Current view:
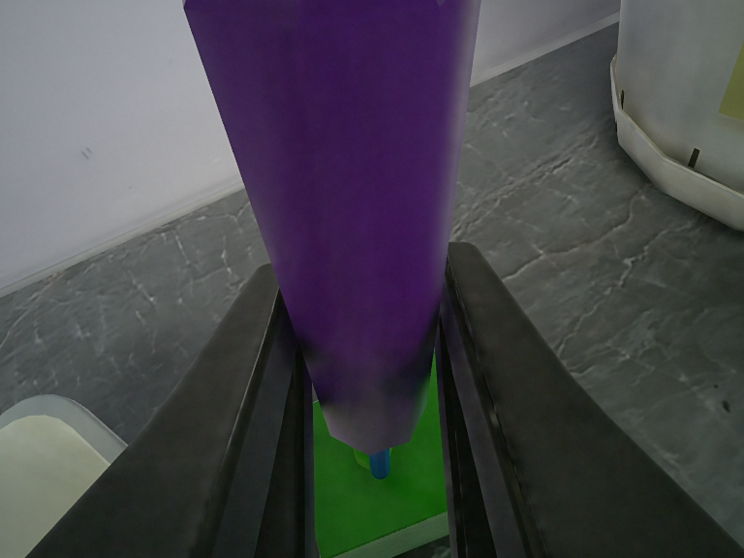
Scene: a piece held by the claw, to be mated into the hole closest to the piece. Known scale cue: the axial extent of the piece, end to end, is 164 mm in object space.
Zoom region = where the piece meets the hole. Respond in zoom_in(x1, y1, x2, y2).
zoom_in(290, 388, 460, 558)
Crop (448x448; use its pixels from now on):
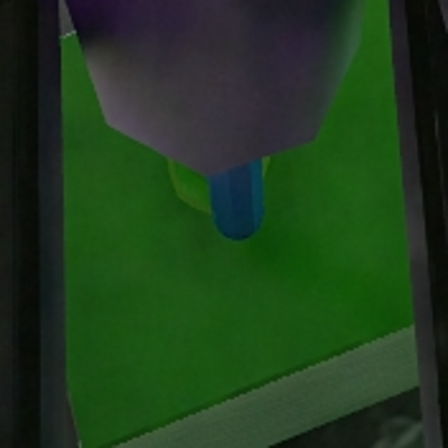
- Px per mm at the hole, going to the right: 9.1
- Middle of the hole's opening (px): [217, 157]
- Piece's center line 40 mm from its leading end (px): [223, 74]
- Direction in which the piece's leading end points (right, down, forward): [0.04, 0.60, 0.80]
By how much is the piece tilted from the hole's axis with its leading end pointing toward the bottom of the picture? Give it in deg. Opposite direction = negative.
+3
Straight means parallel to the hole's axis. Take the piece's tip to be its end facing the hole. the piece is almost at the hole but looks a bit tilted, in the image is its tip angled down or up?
its tip is angled down.
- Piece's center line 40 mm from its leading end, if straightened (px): [98, 109]
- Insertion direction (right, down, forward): [0.28, 0.54, 0.80]
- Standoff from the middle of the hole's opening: 2 mm
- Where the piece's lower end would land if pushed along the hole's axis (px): [242, 223]
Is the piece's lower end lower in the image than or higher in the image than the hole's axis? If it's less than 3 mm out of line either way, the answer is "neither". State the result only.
Lower
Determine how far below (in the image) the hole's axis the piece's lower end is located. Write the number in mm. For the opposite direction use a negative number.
+7
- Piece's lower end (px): [238, 219]
